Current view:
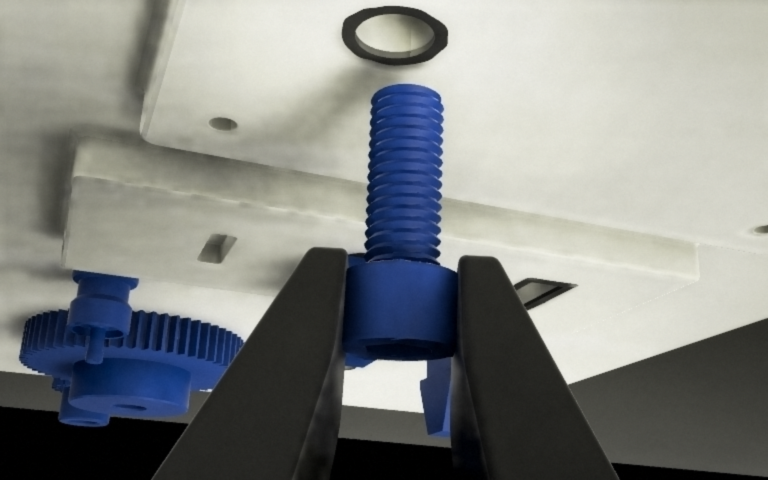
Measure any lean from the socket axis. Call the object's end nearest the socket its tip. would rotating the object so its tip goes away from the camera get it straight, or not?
yes
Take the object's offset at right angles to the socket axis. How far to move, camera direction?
4 mm toward the camera.
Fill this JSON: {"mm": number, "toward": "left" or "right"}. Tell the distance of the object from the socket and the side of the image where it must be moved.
{"mm": 2, "toward": "left"}
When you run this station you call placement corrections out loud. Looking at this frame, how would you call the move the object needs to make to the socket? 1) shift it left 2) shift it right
1
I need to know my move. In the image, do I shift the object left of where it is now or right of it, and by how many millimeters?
Left of it, 2 mm
